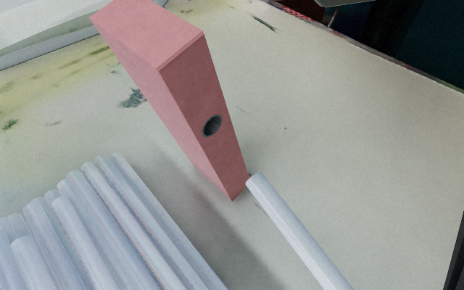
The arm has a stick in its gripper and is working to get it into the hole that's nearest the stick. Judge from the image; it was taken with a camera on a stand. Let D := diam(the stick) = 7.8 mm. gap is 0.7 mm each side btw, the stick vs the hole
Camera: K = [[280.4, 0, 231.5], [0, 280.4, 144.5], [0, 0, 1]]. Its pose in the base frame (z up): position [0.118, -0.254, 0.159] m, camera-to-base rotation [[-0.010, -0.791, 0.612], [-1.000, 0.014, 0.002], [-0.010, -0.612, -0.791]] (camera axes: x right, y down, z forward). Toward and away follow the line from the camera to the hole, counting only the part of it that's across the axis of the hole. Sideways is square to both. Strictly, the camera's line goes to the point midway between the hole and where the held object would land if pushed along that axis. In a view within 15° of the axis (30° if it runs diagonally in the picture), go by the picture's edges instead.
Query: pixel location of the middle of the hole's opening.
x=212, y=126
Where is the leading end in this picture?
x=253, y=177
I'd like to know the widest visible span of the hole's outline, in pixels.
23 px
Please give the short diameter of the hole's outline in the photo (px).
12 px
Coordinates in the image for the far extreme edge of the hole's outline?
x=216, y=129
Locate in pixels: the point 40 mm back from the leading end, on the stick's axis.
x=326, y=273
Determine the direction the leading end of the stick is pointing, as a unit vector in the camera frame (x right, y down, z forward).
[-0.58, -0.75, 0.32]
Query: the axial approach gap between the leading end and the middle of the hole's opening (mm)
25 mm
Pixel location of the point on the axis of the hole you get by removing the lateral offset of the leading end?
x=258, y=162
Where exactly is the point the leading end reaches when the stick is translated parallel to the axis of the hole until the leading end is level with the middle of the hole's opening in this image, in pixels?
x=209, y=140
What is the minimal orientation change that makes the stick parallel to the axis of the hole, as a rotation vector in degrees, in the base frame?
[-8, 9, 8]
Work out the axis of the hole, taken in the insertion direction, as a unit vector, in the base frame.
[0.72, 0.69, 0.00]
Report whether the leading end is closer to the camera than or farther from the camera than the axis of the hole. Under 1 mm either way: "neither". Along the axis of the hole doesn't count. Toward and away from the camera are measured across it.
farther
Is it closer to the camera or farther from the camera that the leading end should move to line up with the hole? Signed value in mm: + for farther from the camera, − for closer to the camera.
-6
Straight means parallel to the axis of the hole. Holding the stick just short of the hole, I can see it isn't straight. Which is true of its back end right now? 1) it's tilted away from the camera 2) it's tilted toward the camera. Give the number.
1
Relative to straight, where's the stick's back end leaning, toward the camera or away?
It's leaning away from the camera.
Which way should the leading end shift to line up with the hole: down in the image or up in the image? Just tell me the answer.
up
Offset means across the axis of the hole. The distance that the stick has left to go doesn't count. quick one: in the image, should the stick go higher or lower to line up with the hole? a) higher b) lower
a
